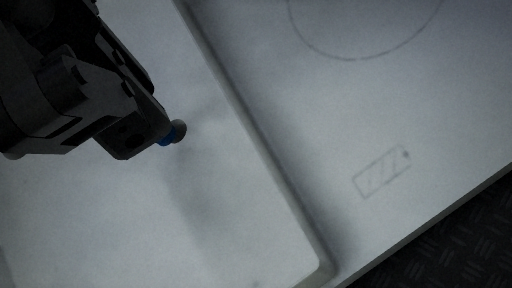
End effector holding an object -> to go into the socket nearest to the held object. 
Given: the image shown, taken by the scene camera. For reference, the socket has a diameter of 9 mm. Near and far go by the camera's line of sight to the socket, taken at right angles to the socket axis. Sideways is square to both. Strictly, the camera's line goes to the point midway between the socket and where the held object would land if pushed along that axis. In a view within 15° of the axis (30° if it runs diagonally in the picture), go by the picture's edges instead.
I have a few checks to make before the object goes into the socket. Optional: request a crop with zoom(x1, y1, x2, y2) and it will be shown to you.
zoom(120, 100, 220, 200)
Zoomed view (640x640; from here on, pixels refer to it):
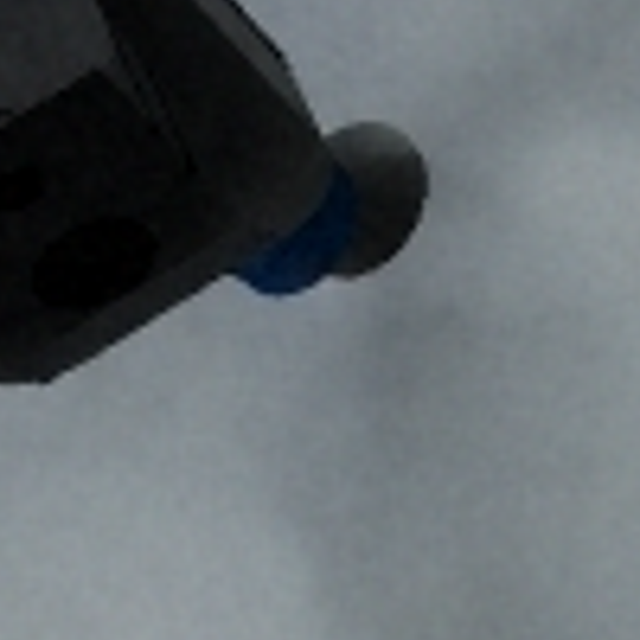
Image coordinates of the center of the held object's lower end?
[297, 227]
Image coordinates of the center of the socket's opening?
[354, 199]
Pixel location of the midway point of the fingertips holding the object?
[40, 61]
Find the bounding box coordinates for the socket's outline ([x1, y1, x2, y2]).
[286, 123, 424, 276]
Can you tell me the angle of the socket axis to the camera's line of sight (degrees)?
38.4
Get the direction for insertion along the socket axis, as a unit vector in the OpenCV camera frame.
[0.47, 0.31, 0.83]
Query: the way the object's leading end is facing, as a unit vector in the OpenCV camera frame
[0.46, 0.38, 0.80]
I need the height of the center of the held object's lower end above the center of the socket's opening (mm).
7
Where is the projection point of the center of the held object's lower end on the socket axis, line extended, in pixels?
[287, 158]
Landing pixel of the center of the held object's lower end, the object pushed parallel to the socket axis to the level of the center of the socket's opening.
[364, 266]
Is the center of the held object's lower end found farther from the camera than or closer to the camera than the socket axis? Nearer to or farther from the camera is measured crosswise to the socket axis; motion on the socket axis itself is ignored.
Closer
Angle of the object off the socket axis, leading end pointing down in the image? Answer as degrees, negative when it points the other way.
+3.5
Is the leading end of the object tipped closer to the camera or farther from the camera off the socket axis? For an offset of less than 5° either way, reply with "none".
none
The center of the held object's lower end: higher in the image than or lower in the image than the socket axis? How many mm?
3 mm lower
